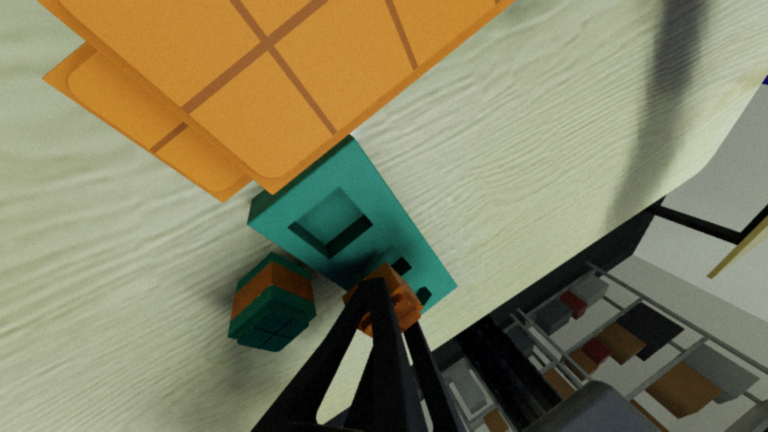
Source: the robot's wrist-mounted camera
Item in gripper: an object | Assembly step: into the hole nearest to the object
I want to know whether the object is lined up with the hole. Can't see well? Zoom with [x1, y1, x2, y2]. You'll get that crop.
[320, 190, 480, 350]
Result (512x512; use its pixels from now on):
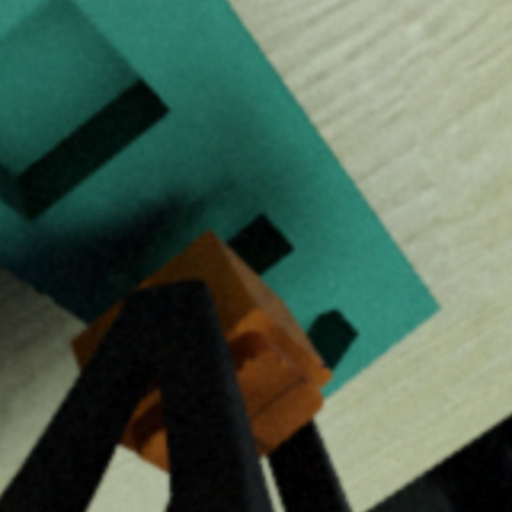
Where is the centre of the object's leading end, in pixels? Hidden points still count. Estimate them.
[184, 320]
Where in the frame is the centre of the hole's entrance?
[203, 261]
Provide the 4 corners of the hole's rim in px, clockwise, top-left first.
[99, 275], [227, 173], [295, 248], [182, 337]
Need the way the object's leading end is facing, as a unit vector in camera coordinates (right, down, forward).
[-0.40, -0.49, 0.78]
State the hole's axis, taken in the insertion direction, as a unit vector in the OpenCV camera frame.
[-0.38, -0.49, 0.78]
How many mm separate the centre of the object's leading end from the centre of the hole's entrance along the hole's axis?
15.8 mm
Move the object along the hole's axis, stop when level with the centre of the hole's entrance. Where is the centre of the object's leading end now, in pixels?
[157, 263]
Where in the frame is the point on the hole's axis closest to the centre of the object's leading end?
[233, 315]
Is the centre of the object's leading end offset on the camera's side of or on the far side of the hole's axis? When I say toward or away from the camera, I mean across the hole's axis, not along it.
Camera's side
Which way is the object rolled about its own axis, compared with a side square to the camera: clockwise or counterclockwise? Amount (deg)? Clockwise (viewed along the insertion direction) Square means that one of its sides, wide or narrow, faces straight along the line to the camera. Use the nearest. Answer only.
16° counterclockwise
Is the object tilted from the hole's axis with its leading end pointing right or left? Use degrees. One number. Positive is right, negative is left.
-1
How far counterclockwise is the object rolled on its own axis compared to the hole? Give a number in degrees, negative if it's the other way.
0
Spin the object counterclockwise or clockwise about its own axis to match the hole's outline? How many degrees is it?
0°
